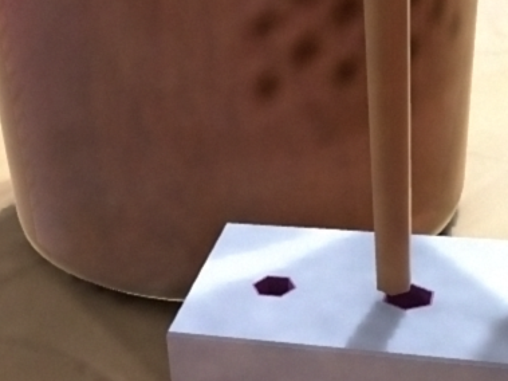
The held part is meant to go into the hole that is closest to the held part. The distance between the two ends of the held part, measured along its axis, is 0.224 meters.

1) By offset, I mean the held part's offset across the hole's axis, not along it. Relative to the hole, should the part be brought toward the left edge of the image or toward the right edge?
It should be brought toward the right edge.

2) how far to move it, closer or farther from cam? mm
farther, 0.9 mm

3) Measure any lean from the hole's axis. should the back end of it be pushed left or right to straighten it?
right

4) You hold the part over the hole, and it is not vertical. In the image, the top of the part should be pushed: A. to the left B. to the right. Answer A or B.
B

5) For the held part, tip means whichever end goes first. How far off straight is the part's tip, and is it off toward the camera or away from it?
4°, away from the camera

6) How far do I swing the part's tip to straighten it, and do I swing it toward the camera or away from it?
4°, toward the camera

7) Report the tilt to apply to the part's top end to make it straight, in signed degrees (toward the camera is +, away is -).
-4°
